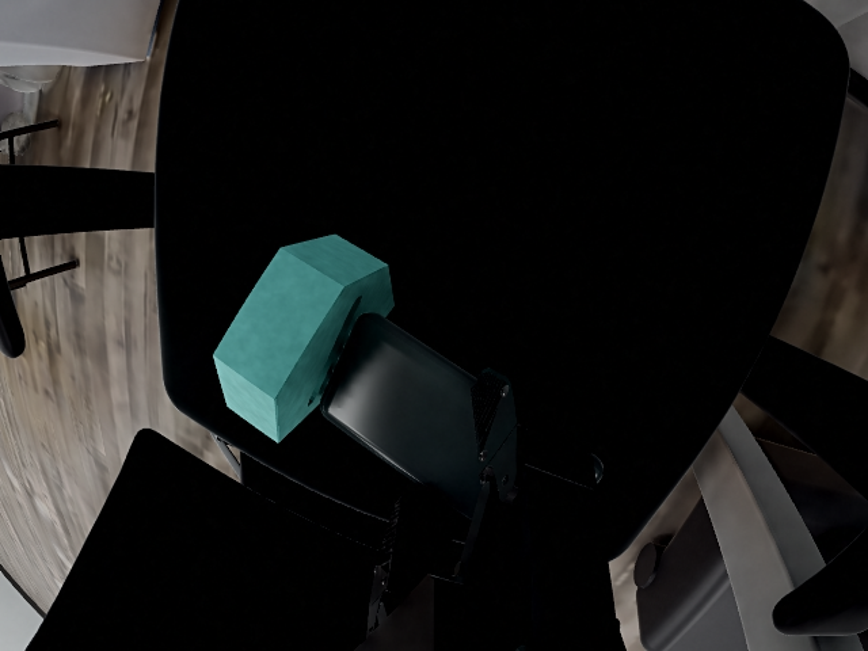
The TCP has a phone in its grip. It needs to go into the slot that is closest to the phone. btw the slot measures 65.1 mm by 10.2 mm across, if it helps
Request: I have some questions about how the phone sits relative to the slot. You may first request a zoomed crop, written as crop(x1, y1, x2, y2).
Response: crop(290, 240, 570, 520)
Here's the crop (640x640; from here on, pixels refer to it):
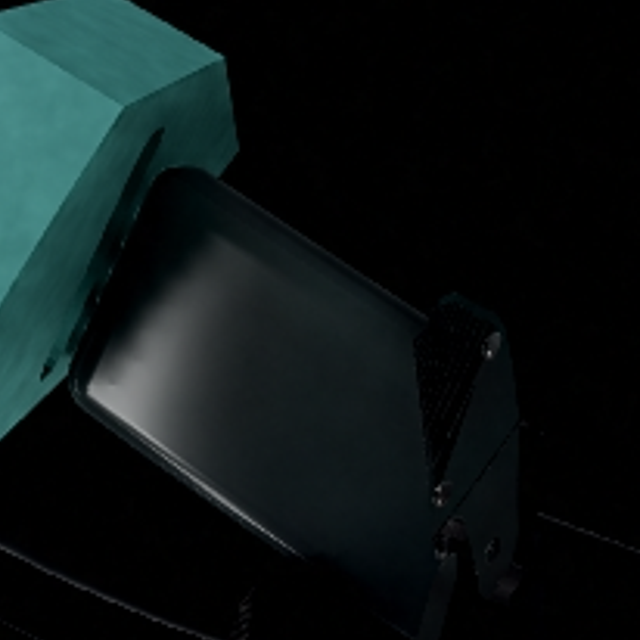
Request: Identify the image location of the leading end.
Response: (110, 276)
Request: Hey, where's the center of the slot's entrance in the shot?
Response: (97, 262)
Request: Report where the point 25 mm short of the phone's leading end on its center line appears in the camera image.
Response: (205, 344)
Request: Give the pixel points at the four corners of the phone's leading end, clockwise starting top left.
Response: (153, 167), (169, 161), (75, 370), (59, 380)
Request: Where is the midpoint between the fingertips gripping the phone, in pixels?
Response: (392, 445)
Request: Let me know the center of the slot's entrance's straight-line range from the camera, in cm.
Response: 21.1 cm
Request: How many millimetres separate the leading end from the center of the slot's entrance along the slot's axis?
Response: 2 mm
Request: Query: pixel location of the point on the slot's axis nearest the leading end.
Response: (107, 268)
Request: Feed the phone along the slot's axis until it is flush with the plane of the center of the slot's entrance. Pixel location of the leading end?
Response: (101, 270)
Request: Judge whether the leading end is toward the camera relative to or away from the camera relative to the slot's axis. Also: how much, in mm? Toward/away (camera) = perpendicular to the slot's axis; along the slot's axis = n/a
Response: Hard to tell from this view: probably between 2 mm toward and 11 mm away. A closer look or another angle would help.
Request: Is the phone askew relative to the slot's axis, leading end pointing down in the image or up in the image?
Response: up
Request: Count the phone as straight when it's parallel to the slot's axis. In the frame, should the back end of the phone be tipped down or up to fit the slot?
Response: up
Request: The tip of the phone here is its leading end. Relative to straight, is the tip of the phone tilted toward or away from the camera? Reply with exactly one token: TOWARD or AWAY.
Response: AWAY
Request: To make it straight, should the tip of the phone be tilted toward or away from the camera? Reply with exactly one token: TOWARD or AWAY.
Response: TOWARD
